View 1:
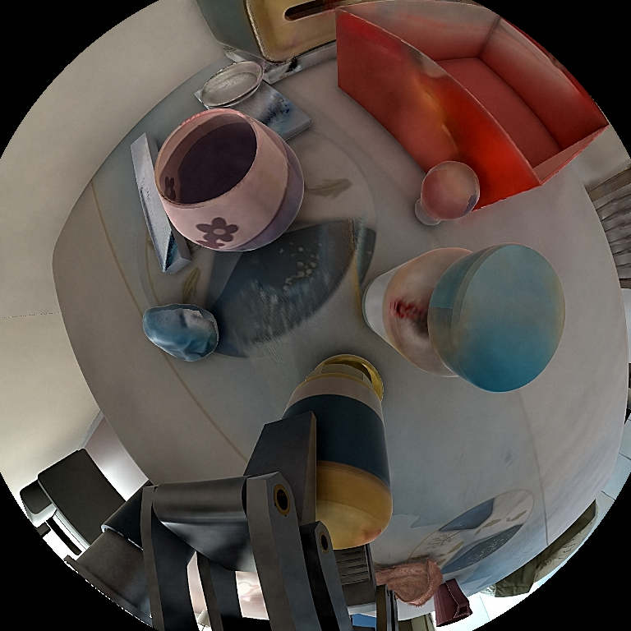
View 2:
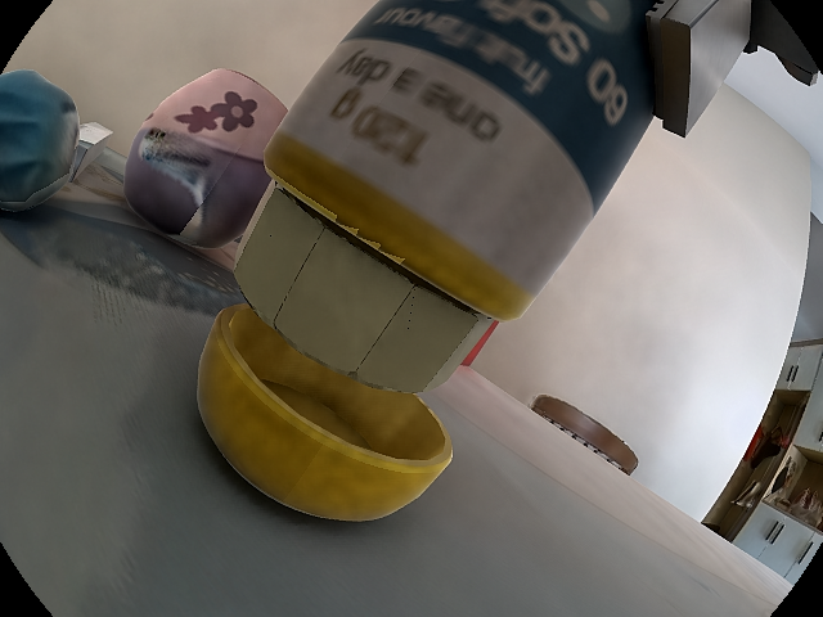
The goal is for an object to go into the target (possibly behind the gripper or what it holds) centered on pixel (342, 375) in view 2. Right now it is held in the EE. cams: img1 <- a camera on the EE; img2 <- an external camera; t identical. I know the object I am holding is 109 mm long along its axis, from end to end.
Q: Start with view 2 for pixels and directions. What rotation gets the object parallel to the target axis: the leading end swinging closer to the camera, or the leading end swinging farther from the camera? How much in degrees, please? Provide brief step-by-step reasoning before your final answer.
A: If it were straight, the object would be seen about 81° from end-on
It's seen about 69° from end-on
Its back end leans 81 - 69 = 12° closer to the camera, so its leading end points farther from the camera
Answer: closer, 12 degrees
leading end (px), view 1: (337, 394)
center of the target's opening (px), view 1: (345, 393)
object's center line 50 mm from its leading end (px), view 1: (330, 442)
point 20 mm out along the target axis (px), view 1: (346, 404)
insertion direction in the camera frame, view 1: [0.07, -0.07, 1.00]
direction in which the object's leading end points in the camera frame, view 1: [0.15, -0.26, 0.95]
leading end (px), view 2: (343, 310)
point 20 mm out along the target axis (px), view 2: (390, 301)
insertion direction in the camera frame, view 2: [-0.55, 0.84, 0.04]
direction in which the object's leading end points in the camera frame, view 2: [-0.56, 0.79, 0.25]
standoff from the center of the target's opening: 12.6 mm
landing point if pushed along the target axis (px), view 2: (315, 356)
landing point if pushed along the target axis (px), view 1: (337, 388)

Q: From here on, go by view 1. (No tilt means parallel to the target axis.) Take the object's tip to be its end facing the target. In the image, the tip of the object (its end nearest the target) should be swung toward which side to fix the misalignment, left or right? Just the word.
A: left

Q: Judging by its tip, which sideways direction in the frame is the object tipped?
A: Right
